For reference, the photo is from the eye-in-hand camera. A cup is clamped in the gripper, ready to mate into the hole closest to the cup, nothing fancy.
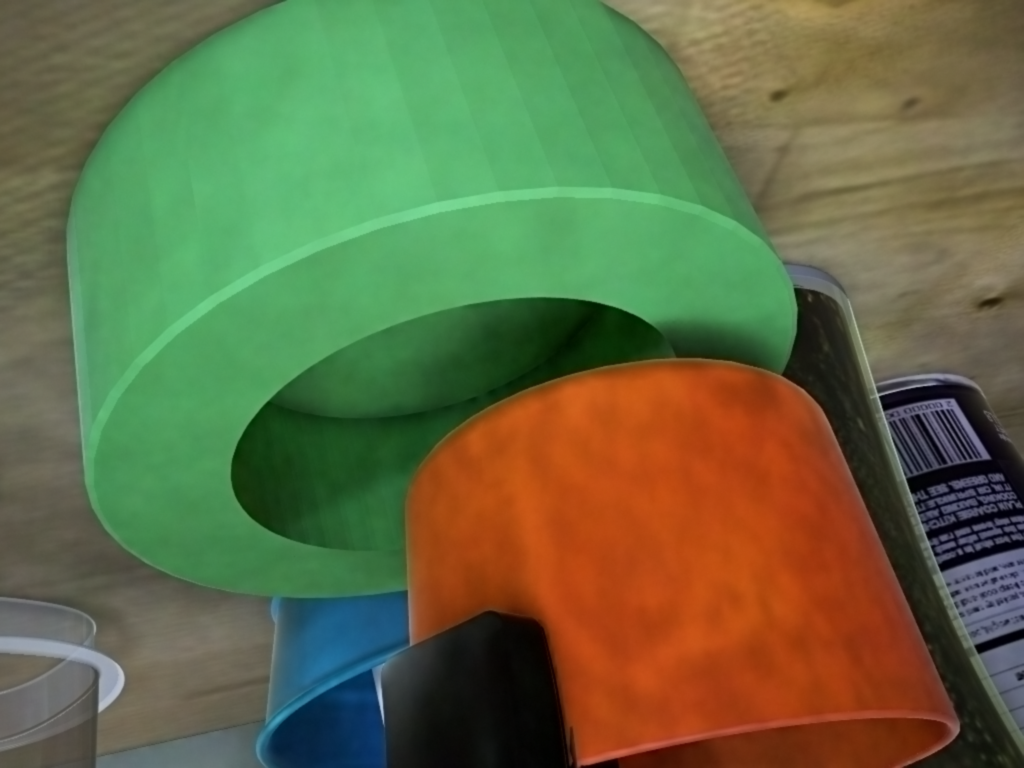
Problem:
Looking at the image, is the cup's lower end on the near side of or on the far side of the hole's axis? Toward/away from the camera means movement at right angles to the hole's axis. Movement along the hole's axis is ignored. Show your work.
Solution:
Leading end at (610, 456), hole at (463, 442)
Gap along the axis ≈ 7.2 mm
Pushed straight in, it lands at (596, 418)
Its miss has a component of 19.0 px to the far side
Scale that way ≈ 3.0 px/mm
Offset = 19.0 / 3.0 = 6.3 mm
Final answer: far side

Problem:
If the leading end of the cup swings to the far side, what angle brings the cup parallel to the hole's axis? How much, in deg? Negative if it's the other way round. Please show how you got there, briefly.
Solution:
If it were straight, the cup would be seen about 64° from end-on
It's seen about 65° from end-on
Its rear end leans 65 - 64 = 1° to the far side, so its leading end points to the near side
Final answer: 1

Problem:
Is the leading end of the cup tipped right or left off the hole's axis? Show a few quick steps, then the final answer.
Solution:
Leading end at (610, 456)
30 mm back along its center line: (653, 641)
If it were straight, that would be at (677, 634)
The difference has a component of 25.0 px left
At about 6.97 px/mm, that's 25.0 / 6.97 = 3.6 mm
Its rear end leans asin(3.6 / 30) = 7° that way, so its leading end points right
Final answer: right

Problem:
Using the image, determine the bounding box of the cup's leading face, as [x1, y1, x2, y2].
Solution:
[415, 350, 805, 536]

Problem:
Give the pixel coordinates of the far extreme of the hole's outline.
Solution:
(502, 527)

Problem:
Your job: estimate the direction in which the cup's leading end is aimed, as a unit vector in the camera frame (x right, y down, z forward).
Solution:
[-0.16, -0.86, 0.49]
